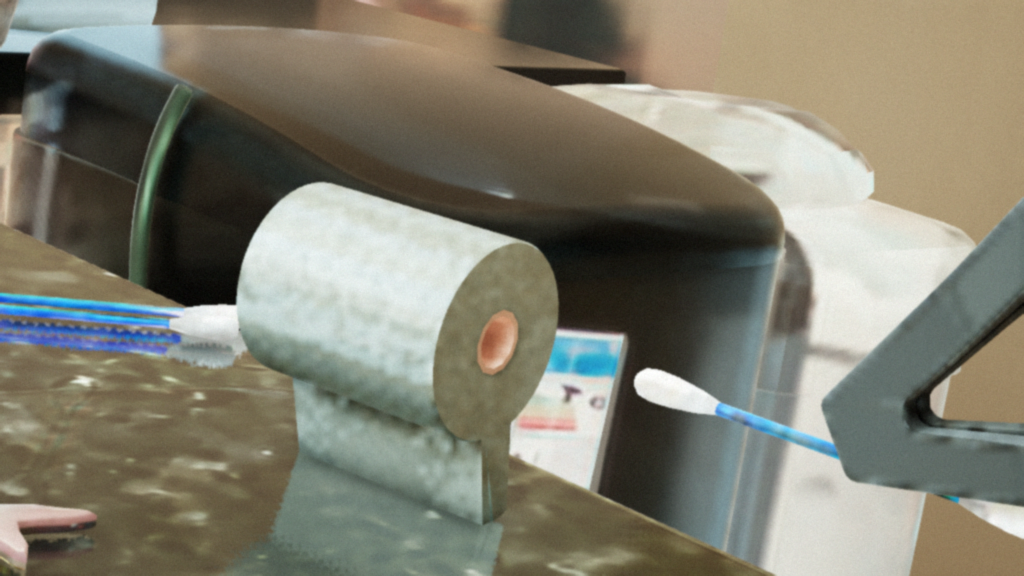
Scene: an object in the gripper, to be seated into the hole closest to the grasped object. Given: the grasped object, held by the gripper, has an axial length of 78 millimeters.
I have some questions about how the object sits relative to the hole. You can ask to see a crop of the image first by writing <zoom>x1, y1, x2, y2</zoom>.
<zoom>370, 166, 780, 576</zoom>
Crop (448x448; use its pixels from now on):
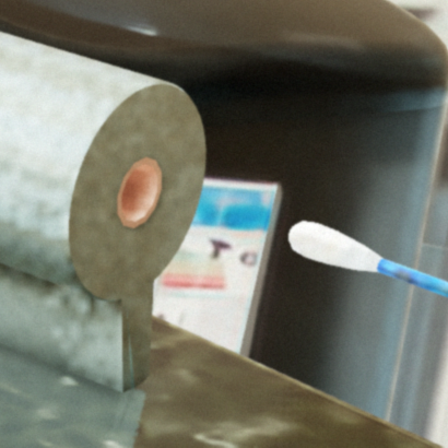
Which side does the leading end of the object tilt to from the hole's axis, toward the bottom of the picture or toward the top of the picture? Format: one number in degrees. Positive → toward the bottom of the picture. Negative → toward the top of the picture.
-1
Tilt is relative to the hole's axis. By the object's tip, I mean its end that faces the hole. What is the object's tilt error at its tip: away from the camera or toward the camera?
The tip is off by 4° toward the camera.
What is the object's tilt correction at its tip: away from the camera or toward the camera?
The tip needs 4° away from the camera.
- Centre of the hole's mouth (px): (139, 192)
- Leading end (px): (291, 232)
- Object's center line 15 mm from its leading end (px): (372, 262)
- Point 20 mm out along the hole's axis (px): (236, 225)
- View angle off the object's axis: 65 deg
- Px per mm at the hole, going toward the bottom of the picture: 6.0
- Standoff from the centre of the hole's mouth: 30 mm
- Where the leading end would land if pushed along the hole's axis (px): (144, 183)
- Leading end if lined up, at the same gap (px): (286, 242)
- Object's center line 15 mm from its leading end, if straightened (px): (370, 259)
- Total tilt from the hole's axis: 4 deg
